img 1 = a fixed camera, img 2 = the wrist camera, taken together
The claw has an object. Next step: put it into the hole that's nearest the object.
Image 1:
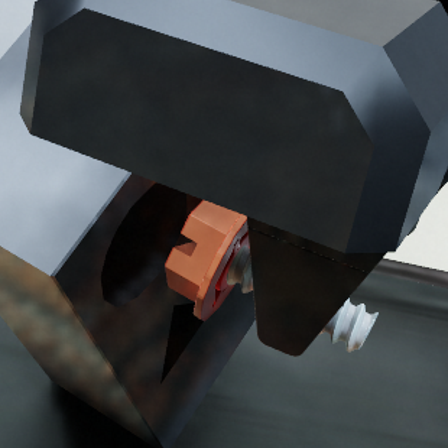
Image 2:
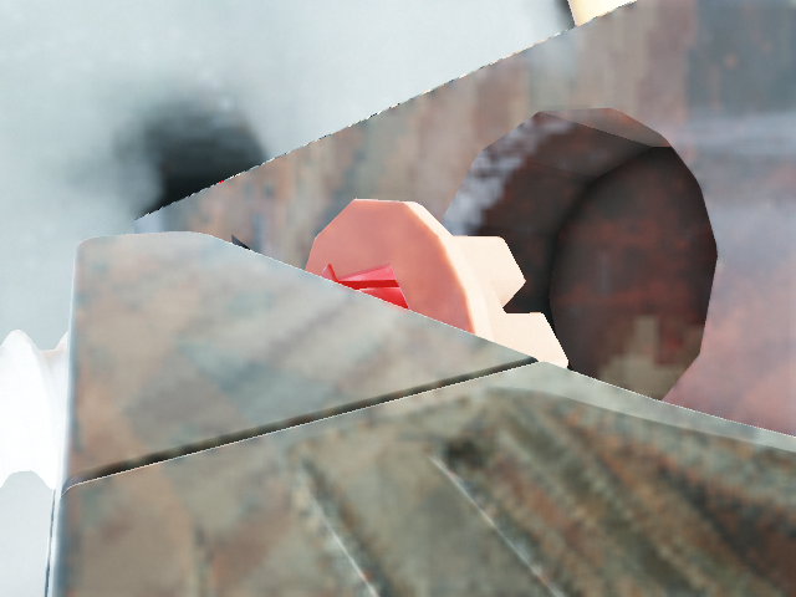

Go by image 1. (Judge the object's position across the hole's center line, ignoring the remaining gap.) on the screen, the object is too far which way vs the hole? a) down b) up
b
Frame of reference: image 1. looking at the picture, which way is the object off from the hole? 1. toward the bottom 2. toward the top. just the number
2
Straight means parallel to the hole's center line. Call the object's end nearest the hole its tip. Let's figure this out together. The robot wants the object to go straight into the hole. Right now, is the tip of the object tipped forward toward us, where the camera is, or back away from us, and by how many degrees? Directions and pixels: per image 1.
Forward toward us, 9.3 degrees.
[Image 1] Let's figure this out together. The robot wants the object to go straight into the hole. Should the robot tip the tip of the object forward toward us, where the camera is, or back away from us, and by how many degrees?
Back away from us, 9.3 degrees.
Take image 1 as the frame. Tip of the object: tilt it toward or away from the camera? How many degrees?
Away, 9.3°
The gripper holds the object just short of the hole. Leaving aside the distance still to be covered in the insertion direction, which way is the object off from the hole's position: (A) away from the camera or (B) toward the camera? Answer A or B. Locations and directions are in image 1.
A
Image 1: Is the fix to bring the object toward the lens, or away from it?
Toward the lens, 8 mm.
